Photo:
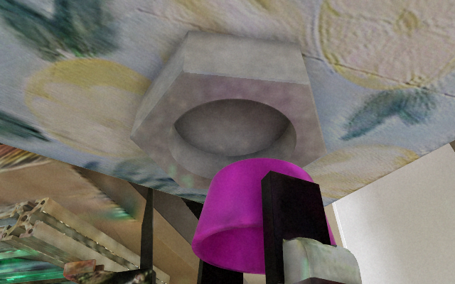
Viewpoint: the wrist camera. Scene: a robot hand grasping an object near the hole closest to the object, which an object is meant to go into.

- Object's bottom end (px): [261, 183]
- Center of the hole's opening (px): [232, 146]
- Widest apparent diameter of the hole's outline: 129 px
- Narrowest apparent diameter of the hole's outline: 82 px
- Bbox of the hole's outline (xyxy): [167, 98, 296, 180]
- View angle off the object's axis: 58°
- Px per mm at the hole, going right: 2.1
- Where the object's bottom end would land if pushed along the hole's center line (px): [259, 167]
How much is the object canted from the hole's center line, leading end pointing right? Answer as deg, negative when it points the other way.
4
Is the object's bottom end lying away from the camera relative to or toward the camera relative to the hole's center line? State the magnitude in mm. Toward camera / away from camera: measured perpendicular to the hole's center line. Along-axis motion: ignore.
19 mm away
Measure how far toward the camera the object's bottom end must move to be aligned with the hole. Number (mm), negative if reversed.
19
